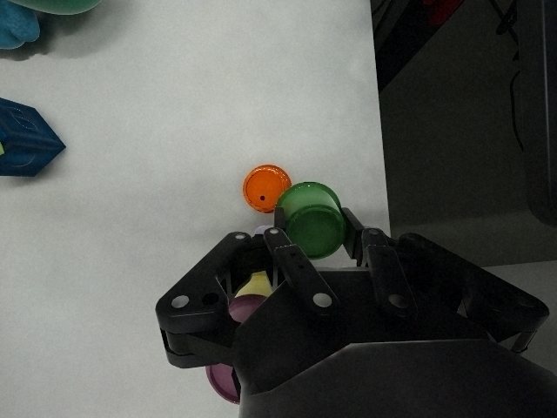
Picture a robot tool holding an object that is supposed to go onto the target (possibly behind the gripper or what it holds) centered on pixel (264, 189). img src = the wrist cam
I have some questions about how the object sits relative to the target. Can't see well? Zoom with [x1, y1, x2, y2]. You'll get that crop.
[170, 110, 370, 310]
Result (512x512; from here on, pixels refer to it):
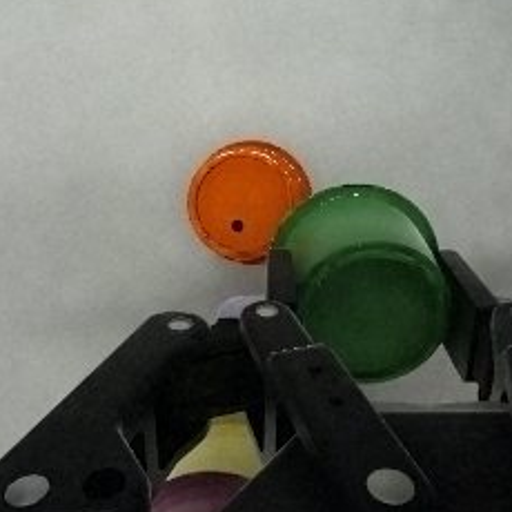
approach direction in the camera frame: [0.06, -0.10, 0.99]
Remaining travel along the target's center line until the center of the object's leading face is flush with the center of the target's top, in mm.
Hard to tell when looking along the axis: roughly 12 to 33 mm. A look from the side would settle it.
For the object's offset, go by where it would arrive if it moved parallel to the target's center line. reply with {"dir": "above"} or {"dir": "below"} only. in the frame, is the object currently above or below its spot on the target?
{"dir": "below"}
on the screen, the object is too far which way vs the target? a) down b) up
a
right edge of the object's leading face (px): [436, 262]
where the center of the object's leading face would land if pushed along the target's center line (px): [348, 257]
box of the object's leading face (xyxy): [267, 182, 436, 337]
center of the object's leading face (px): [352, 264]
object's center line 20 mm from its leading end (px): [362, 292]
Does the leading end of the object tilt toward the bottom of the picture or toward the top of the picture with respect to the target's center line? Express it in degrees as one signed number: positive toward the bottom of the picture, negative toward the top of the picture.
-17
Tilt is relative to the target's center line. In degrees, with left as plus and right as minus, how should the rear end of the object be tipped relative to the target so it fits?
+5°
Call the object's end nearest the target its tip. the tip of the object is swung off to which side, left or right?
left
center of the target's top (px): [241, 203]
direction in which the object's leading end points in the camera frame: [-0.03, -0.39, 0.92]
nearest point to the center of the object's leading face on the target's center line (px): [233, 204]
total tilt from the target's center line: 18°
